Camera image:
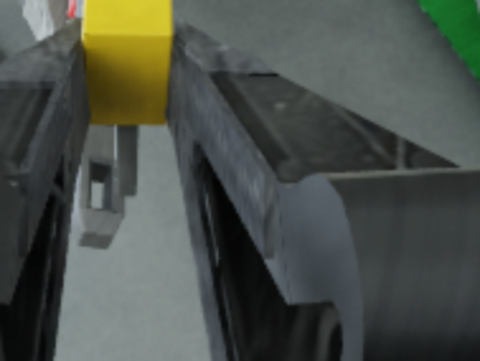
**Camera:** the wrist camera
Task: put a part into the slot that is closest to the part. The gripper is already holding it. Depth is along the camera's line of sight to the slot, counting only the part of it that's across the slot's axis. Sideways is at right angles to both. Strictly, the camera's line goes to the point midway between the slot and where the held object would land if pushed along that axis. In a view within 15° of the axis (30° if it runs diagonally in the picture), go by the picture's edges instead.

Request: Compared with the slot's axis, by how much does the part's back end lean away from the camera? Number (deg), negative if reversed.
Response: -7
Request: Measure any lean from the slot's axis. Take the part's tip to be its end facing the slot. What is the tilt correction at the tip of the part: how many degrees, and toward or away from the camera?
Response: 7° toward the camera
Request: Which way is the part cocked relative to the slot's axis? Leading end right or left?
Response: Right
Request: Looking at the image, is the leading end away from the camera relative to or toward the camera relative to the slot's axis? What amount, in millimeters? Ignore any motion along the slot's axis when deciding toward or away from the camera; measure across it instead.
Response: Toward, 9 mm
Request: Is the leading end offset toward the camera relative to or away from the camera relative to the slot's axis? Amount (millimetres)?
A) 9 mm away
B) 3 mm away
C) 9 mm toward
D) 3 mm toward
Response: C
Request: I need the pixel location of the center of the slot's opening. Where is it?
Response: x=102, y=183
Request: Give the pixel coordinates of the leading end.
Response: x=126, y=187
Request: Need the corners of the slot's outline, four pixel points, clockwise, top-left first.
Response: x=92, y=158, x=114, y=162, x=113, y=209, x=90, y=205
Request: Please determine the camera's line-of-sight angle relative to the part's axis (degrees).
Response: 28°
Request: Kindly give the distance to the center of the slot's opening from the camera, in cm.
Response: 17.9 cm
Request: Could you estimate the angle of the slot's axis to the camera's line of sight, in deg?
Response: 32°
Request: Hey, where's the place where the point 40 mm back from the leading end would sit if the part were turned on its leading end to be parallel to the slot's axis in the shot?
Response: x=202, y=50
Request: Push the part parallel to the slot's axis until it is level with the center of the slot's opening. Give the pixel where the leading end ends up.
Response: x=102, y=229
